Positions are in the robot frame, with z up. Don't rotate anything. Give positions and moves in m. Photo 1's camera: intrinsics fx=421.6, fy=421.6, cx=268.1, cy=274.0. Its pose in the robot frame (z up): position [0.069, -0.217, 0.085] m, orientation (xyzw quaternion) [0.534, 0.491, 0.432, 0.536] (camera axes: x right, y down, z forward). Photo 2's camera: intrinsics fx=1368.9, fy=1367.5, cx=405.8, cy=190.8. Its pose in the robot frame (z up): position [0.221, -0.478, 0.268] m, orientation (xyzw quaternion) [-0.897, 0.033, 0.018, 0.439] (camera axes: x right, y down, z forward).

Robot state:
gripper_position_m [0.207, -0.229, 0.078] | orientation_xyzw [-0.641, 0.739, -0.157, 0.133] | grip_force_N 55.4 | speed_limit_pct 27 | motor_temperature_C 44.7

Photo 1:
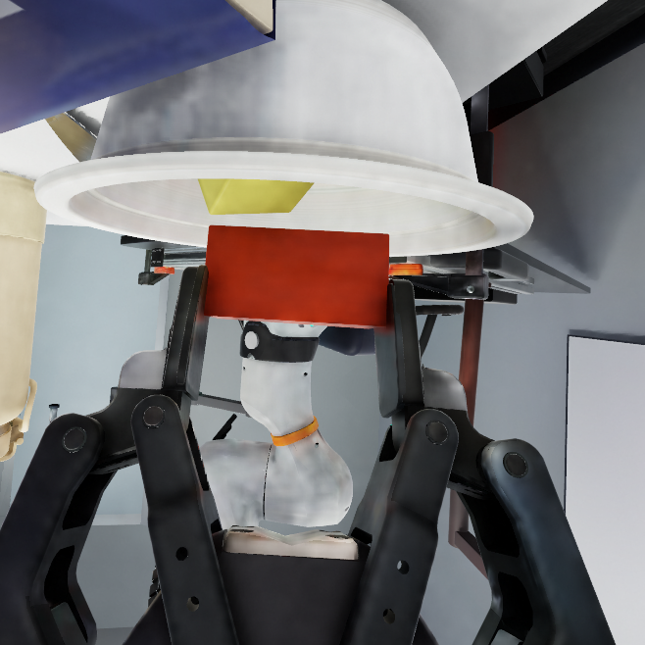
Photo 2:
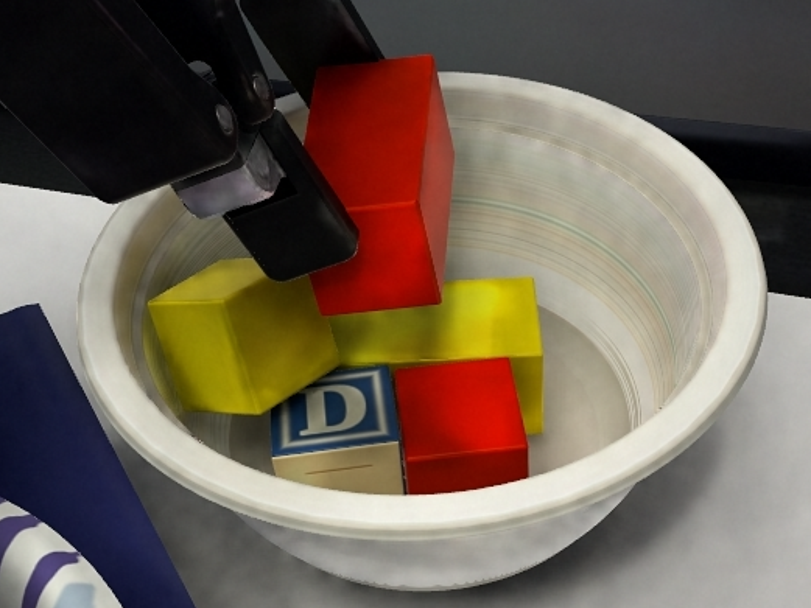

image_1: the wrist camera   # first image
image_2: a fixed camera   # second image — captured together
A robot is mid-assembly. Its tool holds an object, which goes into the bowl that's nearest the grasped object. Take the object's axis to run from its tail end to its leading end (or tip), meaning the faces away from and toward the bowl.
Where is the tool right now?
[0.207, -0.229, 0.078]
